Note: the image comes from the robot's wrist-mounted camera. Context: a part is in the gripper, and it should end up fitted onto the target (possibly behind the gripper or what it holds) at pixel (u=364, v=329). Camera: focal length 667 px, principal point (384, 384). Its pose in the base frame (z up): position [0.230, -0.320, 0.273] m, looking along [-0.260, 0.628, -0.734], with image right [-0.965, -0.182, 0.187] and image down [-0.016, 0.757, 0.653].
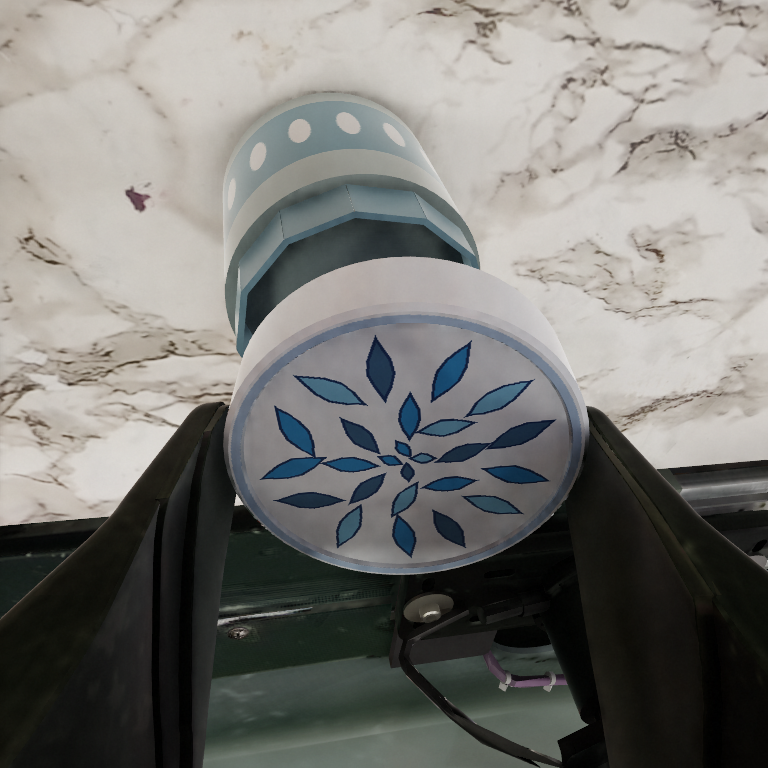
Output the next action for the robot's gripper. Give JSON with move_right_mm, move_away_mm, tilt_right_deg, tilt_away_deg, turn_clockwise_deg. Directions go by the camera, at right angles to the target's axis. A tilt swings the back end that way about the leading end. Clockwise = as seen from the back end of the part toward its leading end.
{"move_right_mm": -3.0, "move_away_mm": -0.4, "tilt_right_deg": 8, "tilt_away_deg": 7, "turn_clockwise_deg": 0}

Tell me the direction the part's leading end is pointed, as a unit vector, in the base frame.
[-0.18, 0.05, -0.98]

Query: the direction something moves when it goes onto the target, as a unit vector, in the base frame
[0.00, 0.00, -1.00]

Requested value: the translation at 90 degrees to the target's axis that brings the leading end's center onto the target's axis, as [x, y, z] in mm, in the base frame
[3.0, 0.8, 0.0]

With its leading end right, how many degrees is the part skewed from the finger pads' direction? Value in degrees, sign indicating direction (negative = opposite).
-1

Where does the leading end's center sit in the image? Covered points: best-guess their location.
(402, 406)

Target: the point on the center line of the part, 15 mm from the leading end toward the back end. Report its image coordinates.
(406, 459)

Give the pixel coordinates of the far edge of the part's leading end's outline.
(431, 515)

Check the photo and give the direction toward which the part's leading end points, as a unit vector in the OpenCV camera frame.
[-0.02, -0.60, 0.80]

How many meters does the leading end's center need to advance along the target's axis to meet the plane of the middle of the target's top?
0.0264 m

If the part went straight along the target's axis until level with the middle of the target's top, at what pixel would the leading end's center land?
(378, 326)

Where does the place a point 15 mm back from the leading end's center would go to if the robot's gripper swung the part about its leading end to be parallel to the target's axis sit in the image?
(420, 463)
